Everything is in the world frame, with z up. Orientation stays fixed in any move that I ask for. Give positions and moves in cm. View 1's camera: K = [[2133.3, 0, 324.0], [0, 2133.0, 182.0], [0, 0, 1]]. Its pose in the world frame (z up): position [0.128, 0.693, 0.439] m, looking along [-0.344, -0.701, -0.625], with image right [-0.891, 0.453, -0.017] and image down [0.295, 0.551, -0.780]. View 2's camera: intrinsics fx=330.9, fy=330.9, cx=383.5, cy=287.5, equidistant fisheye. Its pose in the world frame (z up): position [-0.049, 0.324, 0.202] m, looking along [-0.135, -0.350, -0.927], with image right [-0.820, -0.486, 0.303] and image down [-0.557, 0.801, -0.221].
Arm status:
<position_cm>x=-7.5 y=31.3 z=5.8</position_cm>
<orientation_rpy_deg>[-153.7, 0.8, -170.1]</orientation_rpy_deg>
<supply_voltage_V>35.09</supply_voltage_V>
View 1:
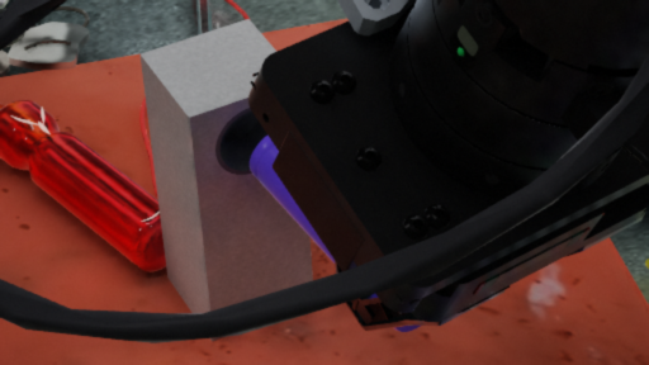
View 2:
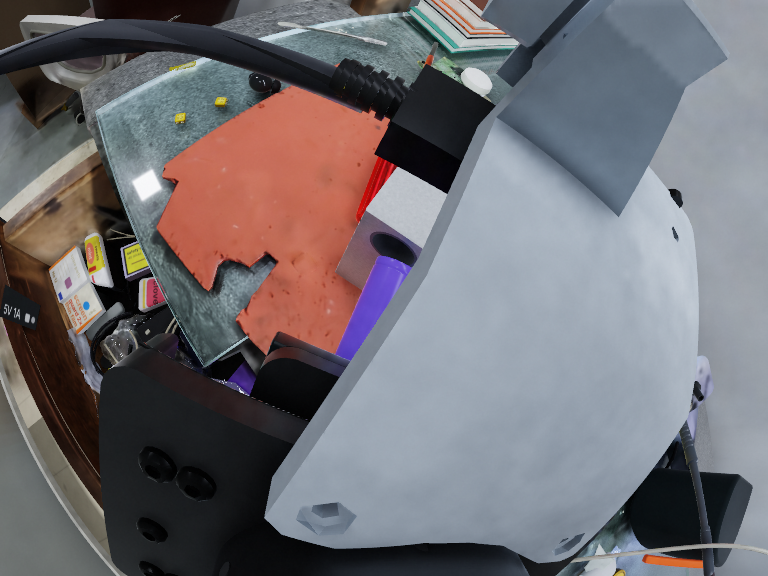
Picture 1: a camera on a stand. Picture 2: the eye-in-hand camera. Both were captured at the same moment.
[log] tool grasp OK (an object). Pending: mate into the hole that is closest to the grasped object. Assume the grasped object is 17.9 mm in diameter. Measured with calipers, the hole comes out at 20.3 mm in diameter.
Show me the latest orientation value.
[-153.7, 0.8, -170.1]
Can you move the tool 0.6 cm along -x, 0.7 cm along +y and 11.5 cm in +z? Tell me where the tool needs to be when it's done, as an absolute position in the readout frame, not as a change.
x=-8.1 y=32.0 z=17.3
